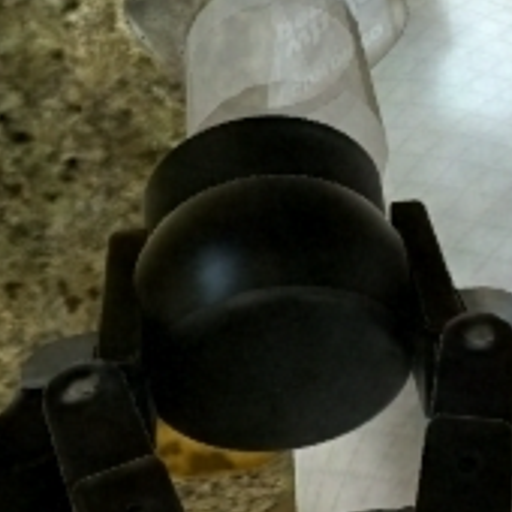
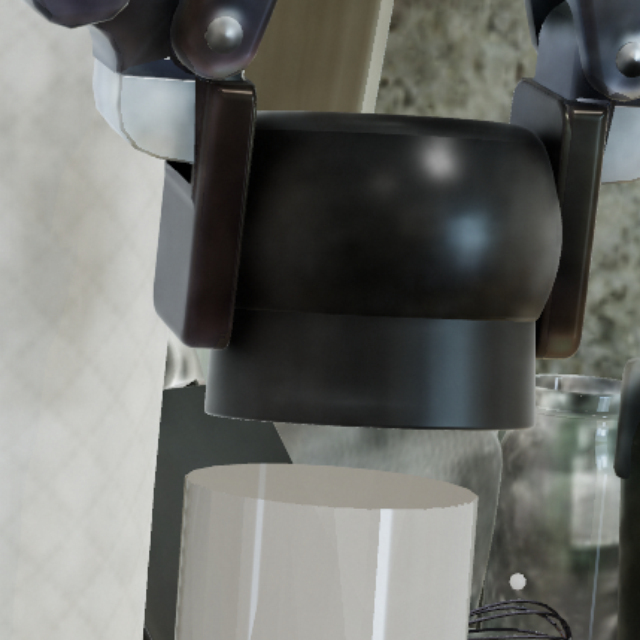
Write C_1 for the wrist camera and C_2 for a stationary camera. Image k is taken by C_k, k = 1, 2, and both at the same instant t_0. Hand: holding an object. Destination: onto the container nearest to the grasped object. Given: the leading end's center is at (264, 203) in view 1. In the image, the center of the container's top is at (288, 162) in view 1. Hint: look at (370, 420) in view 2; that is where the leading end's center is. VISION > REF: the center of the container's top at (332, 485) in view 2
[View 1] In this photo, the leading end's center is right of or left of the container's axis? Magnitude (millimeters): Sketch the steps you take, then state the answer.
Leading end at (264, 203), container at (288, 162)
Gap along the axis ≈ 9.3 mm
Pushed straight on, it lands at (261, 173)
Its miss has a component of 28.2 px left
Scale that way ≈ 4.86 px/mm
Offset = 28.2 / 4.86 = 5.8 mm
So: 5.8 mm left

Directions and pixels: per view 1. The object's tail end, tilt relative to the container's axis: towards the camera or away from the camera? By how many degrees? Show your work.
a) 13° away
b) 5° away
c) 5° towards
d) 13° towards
Leading end at (264, 203)
30 mm back along its center line: (276, 324)
If it were straight, that would be at (274, 316)
The difference has a component of 9.3 px away from the camera
At about 3.83 px/mm, that's 9.3 / 3.83 = 2.4 mm
Its tail end leans asin(2.4 / 30) = 5° that way, so its leading end points towards the camera
So: b

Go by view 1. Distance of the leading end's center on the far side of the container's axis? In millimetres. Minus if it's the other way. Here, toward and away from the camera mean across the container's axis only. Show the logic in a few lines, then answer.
View 1: leading end at (264, 203), container at (288, 162)
View 2: leading end at (370, 420), container at (332, 485)
Let g be the gap along the axis, d the offset away from view 1's camera, and s the offset to the right in view 1
s ≈ -5.8 mm
In view 1 it looks 7.5 mm out along the axis: 0.64 g + 0.77 d + 0.02 s = 7.5
In view 2 it looks 9.8 mm out along the axis: 0.99 g + 0.13 d - 0.05 s = 9.8
Solving: g = 9.3 mm, d = 2.1 mm
So: 2.1
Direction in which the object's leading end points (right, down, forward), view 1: [-0.16, -0.65, 0.75]
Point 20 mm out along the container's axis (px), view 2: (342, 346)
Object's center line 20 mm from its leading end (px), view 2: (376, 281)
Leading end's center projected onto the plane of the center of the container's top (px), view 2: (365, 484)

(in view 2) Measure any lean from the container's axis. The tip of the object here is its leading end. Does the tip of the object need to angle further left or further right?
Further left

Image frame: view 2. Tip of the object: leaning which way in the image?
Right
